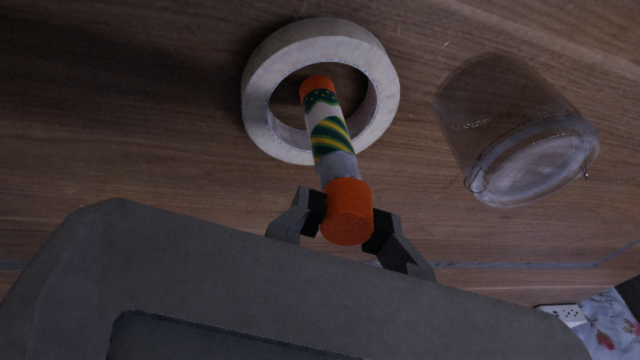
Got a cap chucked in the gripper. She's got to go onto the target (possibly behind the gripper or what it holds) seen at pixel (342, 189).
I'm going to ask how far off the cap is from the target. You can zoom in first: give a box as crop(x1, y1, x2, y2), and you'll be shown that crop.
crop(280, 110, 420, 250)
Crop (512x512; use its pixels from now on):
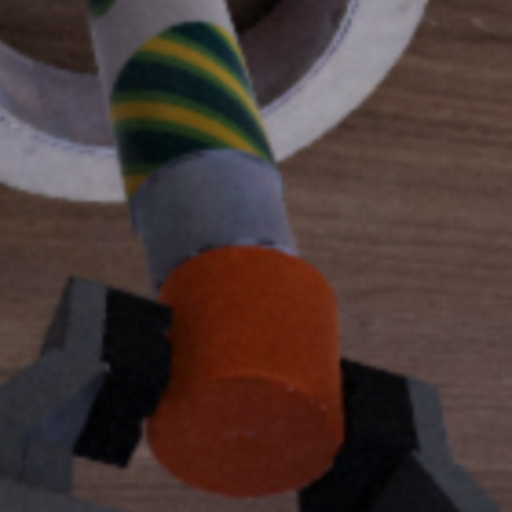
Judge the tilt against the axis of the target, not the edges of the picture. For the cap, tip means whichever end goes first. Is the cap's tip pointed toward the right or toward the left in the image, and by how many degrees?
Toward the right, 12°
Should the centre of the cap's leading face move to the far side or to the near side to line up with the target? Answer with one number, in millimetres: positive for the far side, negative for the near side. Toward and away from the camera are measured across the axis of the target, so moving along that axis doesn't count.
11.4
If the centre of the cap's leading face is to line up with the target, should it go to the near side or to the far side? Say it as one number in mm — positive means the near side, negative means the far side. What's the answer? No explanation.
-11.4
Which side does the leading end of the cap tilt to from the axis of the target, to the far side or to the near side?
Far side
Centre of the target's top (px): [229, 291]
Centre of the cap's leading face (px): [246, 311]
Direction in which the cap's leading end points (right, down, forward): [0.07, -0.68, 0.73]
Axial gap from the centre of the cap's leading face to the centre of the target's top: 12.8 mm
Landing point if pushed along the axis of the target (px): [228, 245]
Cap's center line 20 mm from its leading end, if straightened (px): [277, 427]
